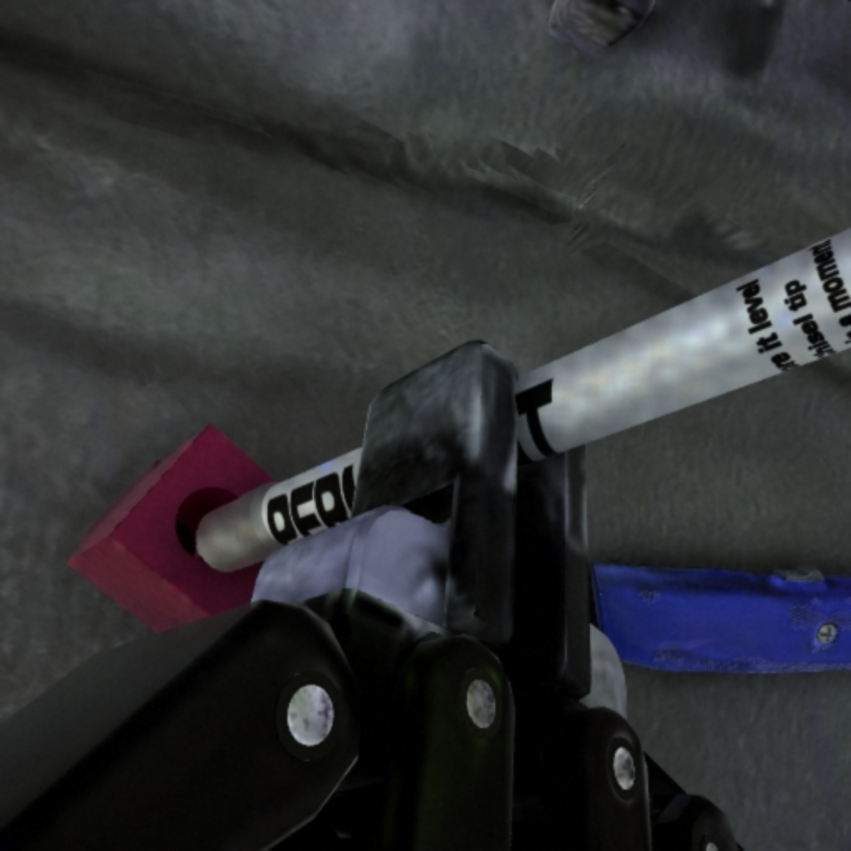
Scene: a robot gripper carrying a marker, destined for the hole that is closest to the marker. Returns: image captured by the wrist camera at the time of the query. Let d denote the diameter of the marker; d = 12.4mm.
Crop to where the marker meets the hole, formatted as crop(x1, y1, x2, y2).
crop(70, 400, 380, 710)
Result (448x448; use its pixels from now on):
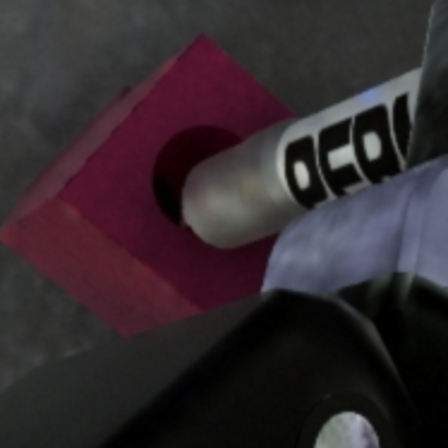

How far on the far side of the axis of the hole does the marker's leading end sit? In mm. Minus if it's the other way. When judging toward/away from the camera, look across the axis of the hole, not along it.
-4

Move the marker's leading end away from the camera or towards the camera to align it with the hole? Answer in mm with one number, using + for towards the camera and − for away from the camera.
-4

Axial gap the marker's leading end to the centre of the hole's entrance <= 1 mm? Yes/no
yes

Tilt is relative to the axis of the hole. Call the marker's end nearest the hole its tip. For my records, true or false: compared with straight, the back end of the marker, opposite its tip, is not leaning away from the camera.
False

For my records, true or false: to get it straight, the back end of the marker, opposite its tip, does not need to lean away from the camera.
True

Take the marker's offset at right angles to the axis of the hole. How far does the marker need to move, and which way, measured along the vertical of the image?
3 mm toward the top

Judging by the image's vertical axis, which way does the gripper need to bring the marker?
Up
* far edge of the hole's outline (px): x=255, y=158
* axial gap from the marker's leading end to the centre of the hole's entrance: 0 mm
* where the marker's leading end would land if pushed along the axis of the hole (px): x=189, y=216
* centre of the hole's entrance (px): x=207, y=179
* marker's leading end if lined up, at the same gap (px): x=207, y=179
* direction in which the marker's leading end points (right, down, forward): [-0.73, 0.32, 0.60]
